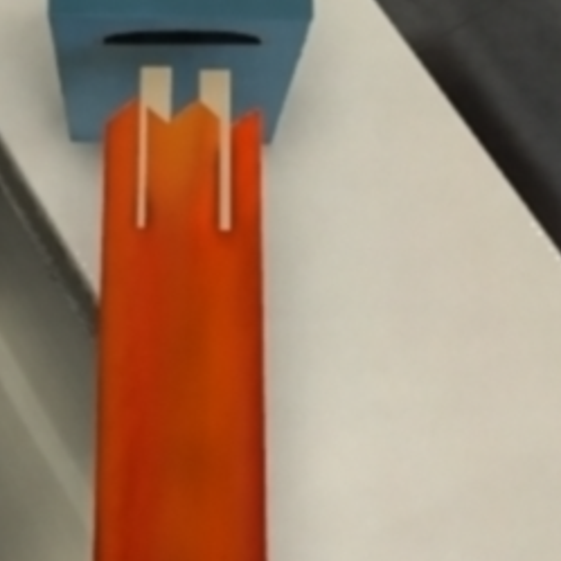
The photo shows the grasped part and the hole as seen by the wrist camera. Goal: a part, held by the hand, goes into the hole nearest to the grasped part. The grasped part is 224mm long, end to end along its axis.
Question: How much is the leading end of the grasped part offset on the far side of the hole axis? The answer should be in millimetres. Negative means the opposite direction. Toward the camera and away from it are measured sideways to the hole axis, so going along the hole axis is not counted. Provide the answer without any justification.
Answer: 1.5
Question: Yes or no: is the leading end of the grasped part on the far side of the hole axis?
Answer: yes
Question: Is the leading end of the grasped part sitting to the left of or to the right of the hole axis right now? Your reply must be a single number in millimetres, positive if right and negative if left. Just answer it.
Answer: 0.6
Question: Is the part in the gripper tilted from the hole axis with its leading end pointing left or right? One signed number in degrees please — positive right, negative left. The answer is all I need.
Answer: 1
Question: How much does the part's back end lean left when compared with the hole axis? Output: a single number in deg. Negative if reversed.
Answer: 1
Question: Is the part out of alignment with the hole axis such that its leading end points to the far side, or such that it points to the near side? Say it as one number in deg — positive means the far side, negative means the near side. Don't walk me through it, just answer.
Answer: 0
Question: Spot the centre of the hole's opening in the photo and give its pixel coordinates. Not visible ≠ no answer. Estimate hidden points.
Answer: x=181, y=37
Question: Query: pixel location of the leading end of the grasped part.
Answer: x=185, y=71
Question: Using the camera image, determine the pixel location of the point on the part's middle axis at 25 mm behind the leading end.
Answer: x=184, y=213
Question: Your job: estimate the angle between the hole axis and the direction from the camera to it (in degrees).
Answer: 63
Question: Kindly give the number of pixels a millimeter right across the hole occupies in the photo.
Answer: 6.0
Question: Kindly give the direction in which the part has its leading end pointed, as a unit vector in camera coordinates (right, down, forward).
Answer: [0.01, -0.96, 0.27]
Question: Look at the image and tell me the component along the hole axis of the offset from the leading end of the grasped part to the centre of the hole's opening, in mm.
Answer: 5.5
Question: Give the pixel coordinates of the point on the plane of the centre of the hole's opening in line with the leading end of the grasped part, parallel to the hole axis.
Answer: x=185, y=41
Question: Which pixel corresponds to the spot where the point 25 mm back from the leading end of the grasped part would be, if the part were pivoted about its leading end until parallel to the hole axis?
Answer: x=185, y=213
